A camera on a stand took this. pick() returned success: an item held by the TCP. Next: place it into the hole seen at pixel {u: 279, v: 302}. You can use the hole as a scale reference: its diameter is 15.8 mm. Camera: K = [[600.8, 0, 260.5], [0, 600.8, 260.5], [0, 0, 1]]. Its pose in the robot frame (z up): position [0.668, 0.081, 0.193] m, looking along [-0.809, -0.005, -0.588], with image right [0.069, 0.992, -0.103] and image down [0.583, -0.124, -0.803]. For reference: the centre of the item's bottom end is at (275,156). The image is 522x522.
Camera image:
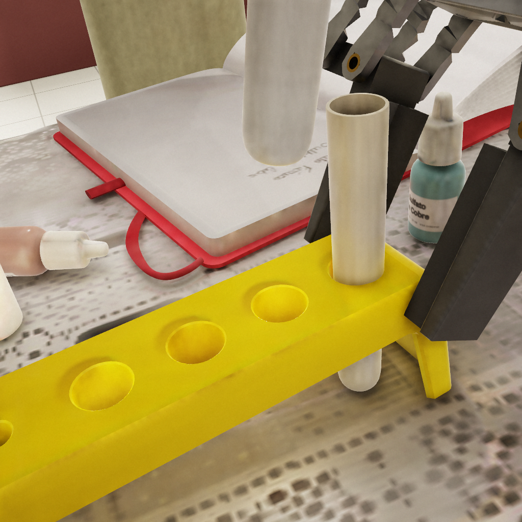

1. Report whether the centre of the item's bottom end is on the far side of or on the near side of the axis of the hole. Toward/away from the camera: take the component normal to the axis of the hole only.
near side

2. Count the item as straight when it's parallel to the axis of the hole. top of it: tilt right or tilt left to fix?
left

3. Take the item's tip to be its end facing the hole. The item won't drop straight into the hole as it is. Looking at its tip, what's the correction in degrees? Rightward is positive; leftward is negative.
+10°

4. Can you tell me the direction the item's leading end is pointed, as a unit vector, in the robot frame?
[0.01, -0.17, -0.98]

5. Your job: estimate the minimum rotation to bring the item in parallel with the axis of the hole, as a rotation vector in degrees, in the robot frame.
[10, 0, 0]

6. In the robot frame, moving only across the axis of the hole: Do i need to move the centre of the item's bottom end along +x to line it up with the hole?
no

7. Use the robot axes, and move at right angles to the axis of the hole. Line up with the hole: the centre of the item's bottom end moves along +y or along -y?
-y
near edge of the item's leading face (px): (276,170)
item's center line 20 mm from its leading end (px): (283,68)
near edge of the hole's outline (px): (281,321)
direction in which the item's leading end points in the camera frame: [-0.07, 0.81, 0.58]
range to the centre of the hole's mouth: 17.6 cm
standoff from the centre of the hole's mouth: 52 mm
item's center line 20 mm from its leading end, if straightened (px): (266,69)
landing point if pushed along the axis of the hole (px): (291,325)
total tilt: 10°
